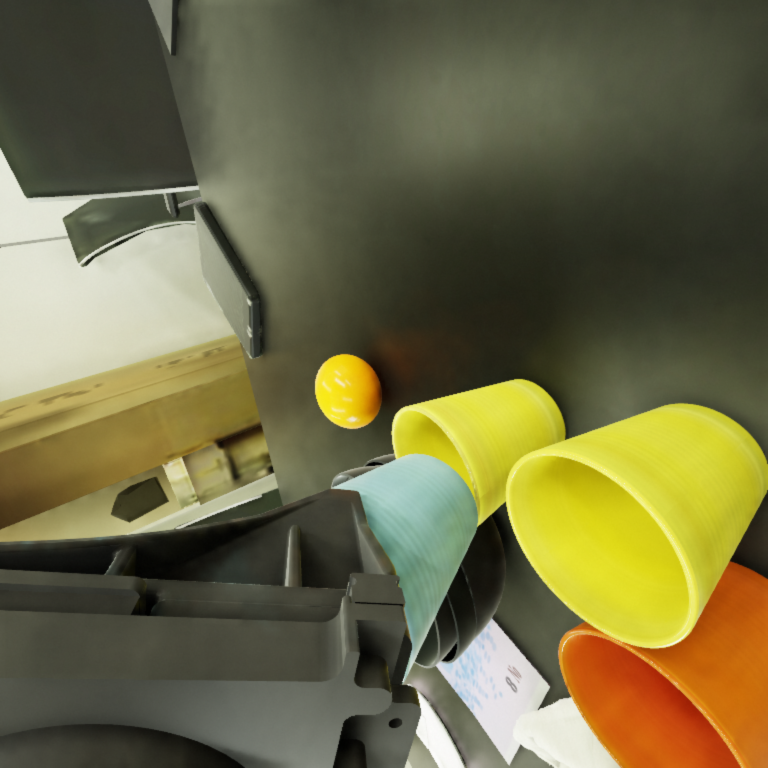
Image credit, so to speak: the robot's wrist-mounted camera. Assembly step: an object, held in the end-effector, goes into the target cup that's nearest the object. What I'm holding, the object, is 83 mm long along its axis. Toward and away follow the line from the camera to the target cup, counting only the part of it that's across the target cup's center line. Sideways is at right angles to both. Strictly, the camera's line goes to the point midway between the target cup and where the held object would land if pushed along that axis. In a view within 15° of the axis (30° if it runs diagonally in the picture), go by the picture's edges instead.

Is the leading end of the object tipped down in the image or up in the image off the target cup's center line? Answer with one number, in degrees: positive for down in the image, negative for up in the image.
-9
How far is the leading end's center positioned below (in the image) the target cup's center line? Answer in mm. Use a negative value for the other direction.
14.2
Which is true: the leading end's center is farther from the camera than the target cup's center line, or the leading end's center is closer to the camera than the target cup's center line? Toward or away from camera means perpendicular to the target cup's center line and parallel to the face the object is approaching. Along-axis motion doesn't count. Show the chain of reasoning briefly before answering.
Leading end at (430, 501), target cup at (430, 470)
Gap along the axis ≈ 13.9 mm
Pushed straight in, it lands at (450, 489)
Its miss has a component of 9.2 px closer to the camera
Scale that way ≈ 0.84 px/mm
Offset = 9.2 / 0.84 = 11.0 mm
So: Closer
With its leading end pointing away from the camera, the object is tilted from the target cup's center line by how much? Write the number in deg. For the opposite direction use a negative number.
22
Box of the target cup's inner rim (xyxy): [393, 411, 475, 531]
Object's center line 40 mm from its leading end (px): (387, 543)
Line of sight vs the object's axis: 44°
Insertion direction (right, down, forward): [0.84, -0.33, 0.44]
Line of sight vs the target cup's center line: 63°
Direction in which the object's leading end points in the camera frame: [0.58, -0.28, 0.77]
